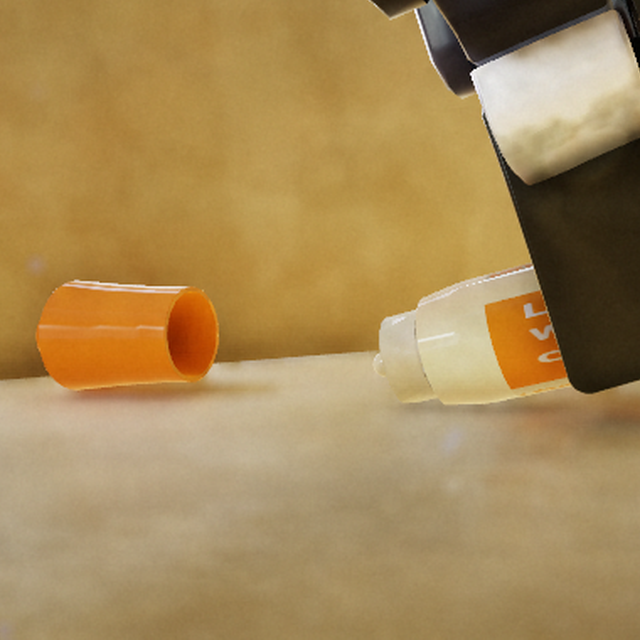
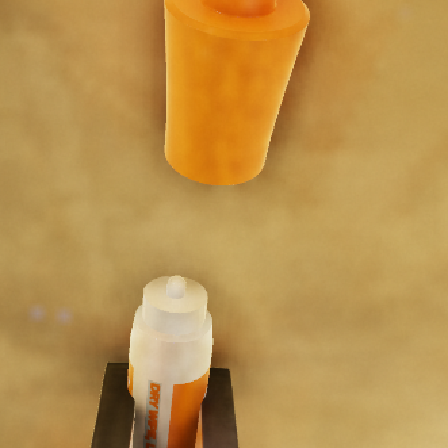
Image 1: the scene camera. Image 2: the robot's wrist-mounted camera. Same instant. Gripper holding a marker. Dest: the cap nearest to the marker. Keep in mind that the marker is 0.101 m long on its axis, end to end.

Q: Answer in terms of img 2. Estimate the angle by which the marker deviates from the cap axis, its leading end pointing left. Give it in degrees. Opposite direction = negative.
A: 2

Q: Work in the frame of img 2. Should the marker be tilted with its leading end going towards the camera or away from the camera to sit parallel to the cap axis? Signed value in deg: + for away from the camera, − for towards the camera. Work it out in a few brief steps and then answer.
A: Leading end at (177, 277)
30 mm back along its center line: (166, 391)
If it were straight, that would be at (166, 367)
The difference has a component of 25.5 px towards the camera
At about 3.78 px/mm, that's 25.5 / 3.78 = 6.7 mm
Its rear end leans asin(6.7 / 30) = 13° that way, so its leading end points away from the camera
So: -13

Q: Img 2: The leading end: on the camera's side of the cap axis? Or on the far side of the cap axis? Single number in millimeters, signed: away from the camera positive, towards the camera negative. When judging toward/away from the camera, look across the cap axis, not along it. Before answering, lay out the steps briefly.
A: Img 2: leading end at (177, 277), cap at (214, 154)
Img 1: leading end at (374, 366), cap at (192, 334)
Let g be the gap along the axis, d the offset away from img 2's camera, and s the offset to the right in img 2
s ≈ -3.5 mm
In img 2 it looks 24.3 mm out along the axis: 0.82 g - 0.58 d - 0.01 s = 24.3
In img 1 it looks 4.8 mm across the axis (down is positive): 0.99 d - 0.14 s = 4.8
Solving: g = 32.7 mm, d = 4.4 mm
So: 4.4
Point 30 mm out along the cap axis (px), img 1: (363, 333)
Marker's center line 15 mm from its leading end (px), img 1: (471, 342)
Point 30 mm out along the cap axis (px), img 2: (194, 285)
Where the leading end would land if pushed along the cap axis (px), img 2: (194, 134)
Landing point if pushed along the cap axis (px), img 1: (182, 365)

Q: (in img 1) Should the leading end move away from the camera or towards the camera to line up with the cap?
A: Away

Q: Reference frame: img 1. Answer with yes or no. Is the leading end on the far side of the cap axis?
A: No
